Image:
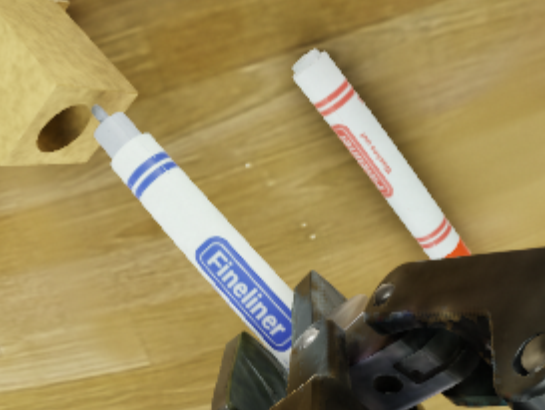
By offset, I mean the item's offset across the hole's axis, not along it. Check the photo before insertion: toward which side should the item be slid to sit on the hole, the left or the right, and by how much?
The left, 10.7 mm
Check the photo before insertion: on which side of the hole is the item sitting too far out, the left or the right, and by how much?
The right, 10.7 mm
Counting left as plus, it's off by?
-10.7 mm
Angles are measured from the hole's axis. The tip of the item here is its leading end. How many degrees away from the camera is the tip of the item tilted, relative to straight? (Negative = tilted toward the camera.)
-4°
